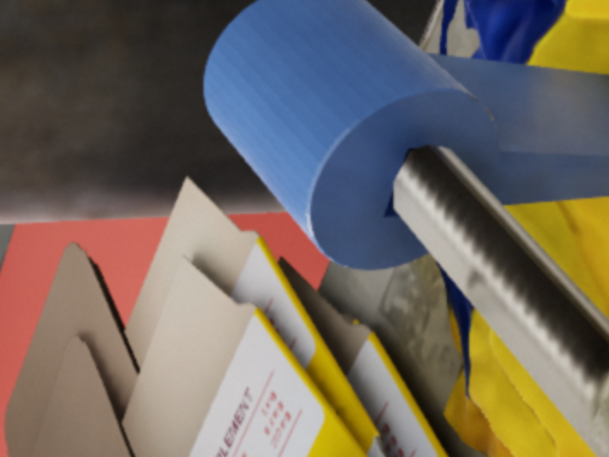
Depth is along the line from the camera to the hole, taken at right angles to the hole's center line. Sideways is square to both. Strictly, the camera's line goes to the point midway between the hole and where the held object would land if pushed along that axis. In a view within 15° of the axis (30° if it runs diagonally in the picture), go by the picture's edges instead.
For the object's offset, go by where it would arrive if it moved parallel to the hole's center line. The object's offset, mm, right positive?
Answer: 2 mm
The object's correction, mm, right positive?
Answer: -2 mm
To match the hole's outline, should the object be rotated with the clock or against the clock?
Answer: against
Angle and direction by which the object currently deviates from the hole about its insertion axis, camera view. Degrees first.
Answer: 8° clockwise
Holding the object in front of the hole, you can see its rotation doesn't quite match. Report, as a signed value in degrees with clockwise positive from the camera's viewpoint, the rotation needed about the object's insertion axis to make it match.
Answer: -8 degrees
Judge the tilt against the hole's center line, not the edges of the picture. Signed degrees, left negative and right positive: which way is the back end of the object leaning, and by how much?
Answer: -2°
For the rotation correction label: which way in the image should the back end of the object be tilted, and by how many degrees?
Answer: Right, 2°
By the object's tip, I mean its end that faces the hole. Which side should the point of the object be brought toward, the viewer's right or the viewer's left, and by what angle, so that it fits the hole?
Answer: The viewer's left, 2°
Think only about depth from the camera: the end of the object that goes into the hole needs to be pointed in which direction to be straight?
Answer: Toward the camera
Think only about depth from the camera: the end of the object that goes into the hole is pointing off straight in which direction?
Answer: Away from the camera
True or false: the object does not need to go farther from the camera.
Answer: False
